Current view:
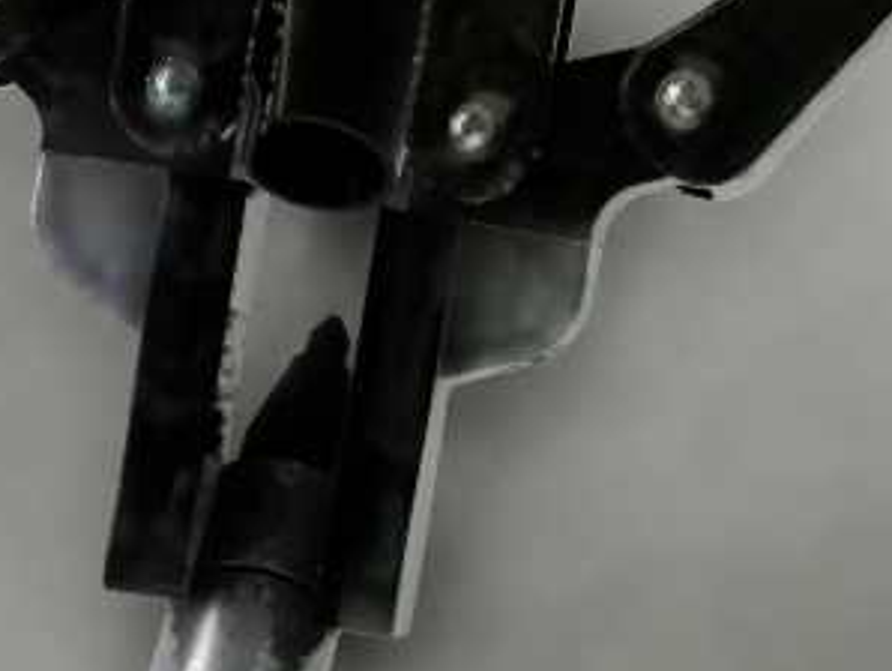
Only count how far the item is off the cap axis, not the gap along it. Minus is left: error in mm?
5.2 mm

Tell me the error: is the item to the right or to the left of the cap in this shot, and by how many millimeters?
To the right, 5.2 millimeters

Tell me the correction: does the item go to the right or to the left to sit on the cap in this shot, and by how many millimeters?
To the left, 5.2 millimeters

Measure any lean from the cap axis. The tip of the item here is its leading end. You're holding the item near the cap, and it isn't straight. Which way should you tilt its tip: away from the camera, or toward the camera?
toward

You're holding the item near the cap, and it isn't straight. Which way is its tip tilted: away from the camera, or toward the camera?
away

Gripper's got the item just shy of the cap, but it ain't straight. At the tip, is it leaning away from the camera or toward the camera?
Away
